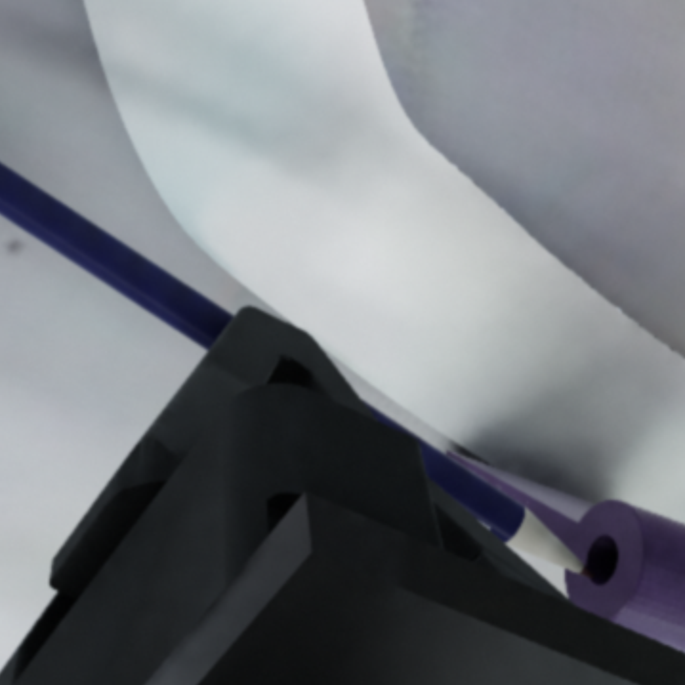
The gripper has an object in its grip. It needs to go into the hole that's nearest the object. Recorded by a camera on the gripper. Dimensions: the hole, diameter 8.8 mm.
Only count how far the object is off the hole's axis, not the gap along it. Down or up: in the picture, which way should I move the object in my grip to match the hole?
up
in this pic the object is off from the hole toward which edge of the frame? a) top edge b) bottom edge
b
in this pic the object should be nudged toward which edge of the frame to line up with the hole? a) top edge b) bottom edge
a
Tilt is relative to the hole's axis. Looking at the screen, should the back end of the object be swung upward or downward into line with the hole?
downward
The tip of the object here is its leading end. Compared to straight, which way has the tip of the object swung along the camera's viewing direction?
Toward the camera
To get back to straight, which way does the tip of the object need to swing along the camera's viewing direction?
Away from the camera
